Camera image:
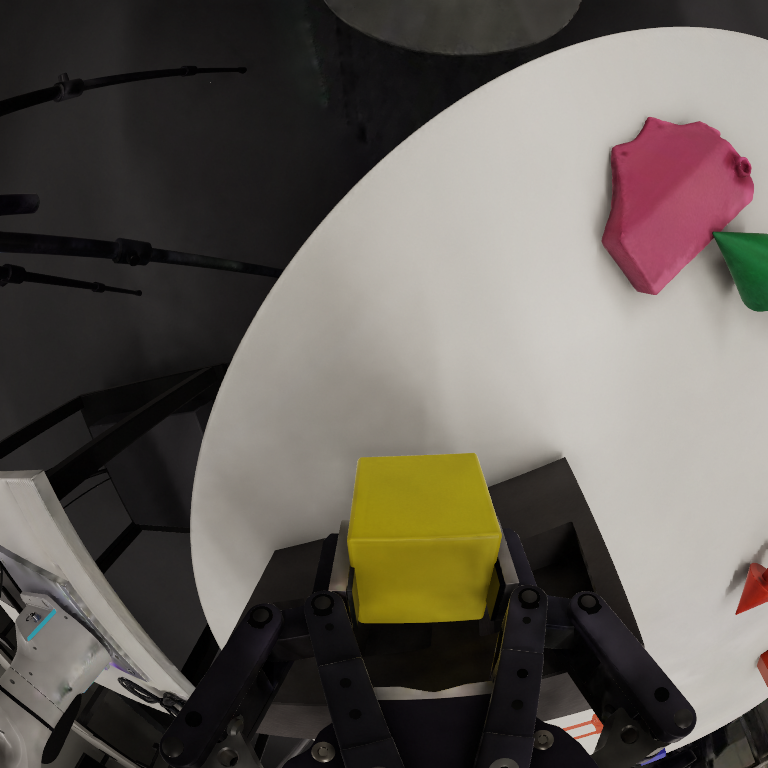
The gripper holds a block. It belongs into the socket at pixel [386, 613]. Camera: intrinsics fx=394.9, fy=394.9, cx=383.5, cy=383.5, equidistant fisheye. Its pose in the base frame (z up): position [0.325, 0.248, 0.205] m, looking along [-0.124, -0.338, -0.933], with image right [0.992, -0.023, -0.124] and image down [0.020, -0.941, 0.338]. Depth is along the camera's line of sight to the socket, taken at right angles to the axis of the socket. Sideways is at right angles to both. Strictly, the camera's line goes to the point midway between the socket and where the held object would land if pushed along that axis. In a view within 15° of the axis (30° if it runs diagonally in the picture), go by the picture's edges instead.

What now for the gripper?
Swing the block's rear end 20 deg left and 17 deg away from the camera, pivoting on its leading end. Roll it 6 deg clockwise, as seen from its rear end. Shift the block 22 mm left and 17 mm away from the camera. Then push it straight in.

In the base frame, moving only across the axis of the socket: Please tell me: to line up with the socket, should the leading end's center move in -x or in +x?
-x

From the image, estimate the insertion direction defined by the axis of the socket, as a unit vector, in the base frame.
[0.44, -0.90, 0.00]

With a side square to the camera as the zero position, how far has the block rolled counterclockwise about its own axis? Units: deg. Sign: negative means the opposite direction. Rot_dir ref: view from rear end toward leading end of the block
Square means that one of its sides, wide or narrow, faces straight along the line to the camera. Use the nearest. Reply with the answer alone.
4

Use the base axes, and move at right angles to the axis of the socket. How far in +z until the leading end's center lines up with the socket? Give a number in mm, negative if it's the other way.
-3

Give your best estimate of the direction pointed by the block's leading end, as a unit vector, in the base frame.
[0.01, -1.00, -0.06]

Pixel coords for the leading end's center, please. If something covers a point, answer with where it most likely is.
(418, 578)

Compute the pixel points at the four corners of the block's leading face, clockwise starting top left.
(365, 540), (467, 537), (483, 620), (358, 625)

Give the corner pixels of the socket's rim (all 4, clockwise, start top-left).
(352, 585), (436, 565), (430, 647), (331, 659)

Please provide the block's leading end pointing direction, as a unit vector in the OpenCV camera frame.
[0.04, 0.92, 0.39]

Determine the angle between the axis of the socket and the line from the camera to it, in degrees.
47

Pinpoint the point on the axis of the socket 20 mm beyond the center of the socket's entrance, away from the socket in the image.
(367, 589)

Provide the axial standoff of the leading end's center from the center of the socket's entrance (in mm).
22

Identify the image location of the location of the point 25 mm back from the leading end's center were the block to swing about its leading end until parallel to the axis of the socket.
(393, 540)

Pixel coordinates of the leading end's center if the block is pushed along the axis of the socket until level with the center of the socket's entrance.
(438, 606)
